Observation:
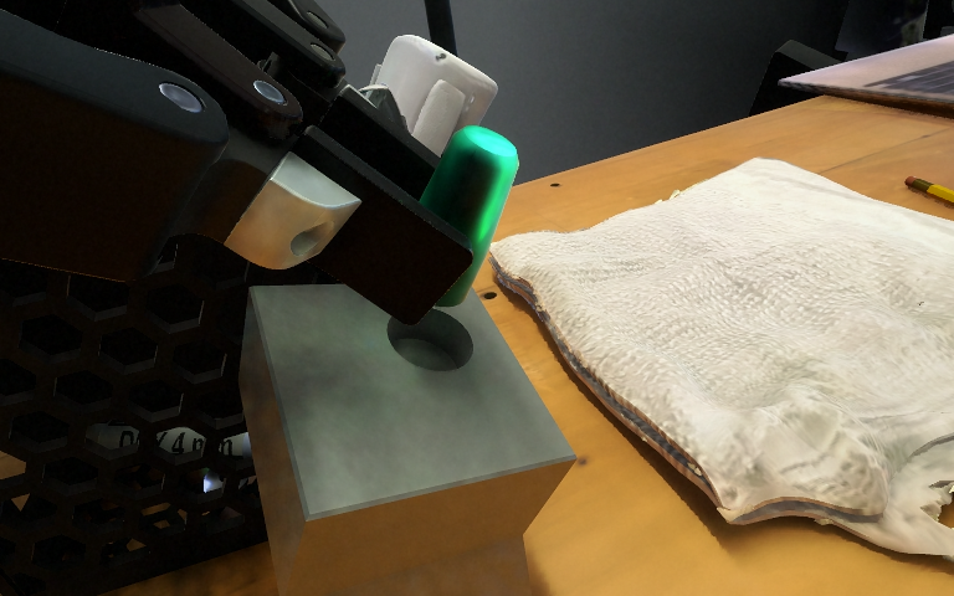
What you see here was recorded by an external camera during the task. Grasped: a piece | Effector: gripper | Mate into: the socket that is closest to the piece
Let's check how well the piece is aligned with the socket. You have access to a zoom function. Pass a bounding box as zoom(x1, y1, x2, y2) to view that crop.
zoom(230, 90, 570, 430)
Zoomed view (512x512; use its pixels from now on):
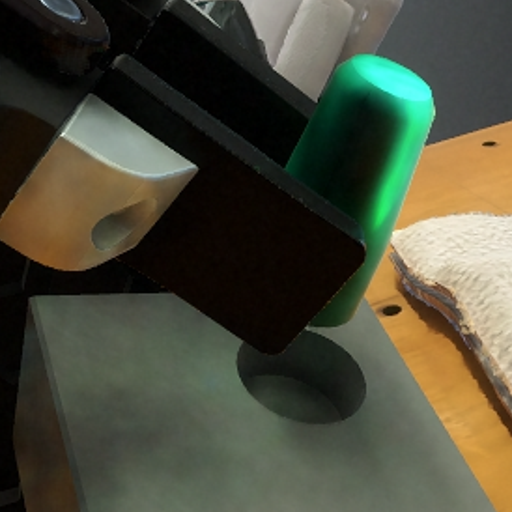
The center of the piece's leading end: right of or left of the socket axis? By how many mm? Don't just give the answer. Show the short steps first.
Leading end at [301, 286], socket at [302, 372]
Gap along the axis ≈ 17.3 mm
Pushed straight in, it lands at [272, 369]
Its miss has a component of 29.5 px left
Scale that way ≈ 6.27 px/mm
Offset = 29.5 / 6.27 = 4.7 mm
Answer: Left, 4.7 mm
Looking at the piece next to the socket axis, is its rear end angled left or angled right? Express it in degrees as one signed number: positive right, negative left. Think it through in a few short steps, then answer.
Leading end at [301, 286]
30 mm back along its center line: [383, 110]
If it were straight, that would be at [365, 105]
The difference has a component of 18.1 px right
At about 7.85 px/mm, that's 18.1 / 7.85 = 2.3 mm
Its rear end leans asin(2.3 / 30) = 4° that way, so its leading end points left
Answer: 4
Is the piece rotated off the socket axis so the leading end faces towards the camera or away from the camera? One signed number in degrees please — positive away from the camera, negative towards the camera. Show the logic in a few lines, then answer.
If it were straight, the piece would be seen about 54° from end-on
It's seen about 56° from end-on
Its rear end leans 56 - 54 = 2° away from the camera, so its leading end points towards the camera
Answer: -2
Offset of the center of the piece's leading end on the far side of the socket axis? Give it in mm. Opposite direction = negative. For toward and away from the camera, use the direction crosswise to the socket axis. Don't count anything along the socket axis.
-1.7
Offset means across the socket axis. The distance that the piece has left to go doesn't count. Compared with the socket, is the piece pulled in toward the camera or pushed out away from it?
Pulled in
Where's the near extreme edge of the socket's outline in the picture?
[286, 418]
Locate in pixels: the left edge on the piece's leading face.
[245, 261]
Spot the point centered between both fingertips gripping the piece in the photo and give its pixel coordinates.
[327, 251]
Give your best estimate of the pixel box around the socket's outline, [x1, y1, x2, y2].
[236, 327, 366, 424]
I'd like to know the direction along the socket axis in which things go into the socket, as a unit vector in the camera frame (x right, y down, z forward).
[-0.32, 0.75, 0.58]
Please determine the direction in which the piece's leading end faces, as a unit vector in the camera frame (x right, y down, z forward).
[-0.39, 0.73, 0.56]
